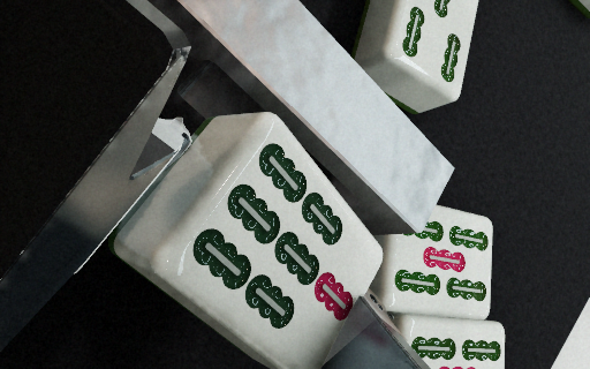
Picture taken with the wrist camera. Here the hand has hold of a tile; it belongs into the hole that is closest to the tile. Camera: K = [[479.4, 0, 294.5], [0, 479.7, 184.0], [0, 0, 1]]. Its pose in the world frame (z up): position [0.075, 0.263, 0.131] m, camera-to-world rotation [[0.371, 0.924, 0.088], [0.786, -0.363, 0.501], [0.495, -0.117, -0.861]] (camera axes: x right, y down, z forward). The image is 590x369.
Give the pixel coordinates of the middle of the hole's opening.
(266, 146)

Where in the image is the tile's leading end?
(303, 184)

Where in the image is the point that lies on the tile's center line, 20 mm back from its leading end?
(250, 263)

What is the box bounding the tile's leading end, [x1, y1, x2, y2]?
[209, 105, 390, 252]

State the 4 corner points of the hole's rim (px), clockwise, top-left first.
(207, 55), (364, 204), (310, 212), (174, 91)

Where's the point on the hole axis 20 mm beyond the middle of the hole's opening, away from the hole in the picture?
(215, 215)

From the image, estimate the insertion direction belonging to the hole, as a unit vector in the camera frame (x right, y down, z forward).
[0.51, -0.76, 0.40]

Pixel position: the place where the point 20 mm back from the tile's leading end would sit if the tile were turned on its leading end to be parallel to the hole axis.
(250, 263)

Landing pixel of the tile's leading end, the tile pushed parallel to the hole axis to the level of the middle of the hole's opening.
(317, 164)

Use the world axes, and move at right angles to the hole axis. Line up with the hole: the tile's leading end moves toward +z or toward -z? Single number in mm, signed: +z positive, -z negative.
-10.3

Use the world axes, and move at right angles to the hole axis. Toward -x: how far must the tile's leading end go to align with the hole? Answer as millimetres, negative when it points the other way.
7.6

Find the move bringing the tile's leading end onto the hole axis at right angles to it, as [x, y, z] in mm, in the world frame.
[-7.6, -4.1, -10.3]

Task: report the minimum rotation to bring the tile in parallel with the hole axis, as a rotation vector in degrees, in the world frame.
[-1, 0, 0]

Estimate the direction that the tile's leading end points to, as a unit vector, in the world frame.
[-0.48, 0.88, 0.01]

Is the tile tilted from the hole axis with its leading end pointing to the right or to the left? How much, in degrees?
0 deg

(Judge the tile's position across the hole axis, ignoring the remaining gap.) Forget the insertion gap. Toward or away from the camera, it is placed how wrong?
Too much toward the camera

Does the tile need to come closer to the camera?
No.

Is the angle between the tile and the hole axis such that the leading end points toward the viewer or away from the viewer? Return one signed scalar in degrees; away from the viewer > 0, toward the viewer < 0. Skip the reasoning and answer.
-1

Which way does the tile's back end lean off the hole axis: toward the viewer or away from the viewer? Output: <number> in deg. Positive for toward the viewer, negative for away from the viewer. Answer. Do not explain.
-1

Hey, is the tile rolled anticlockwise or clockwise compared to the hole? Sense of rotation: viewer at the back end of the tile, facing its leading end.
clockwise
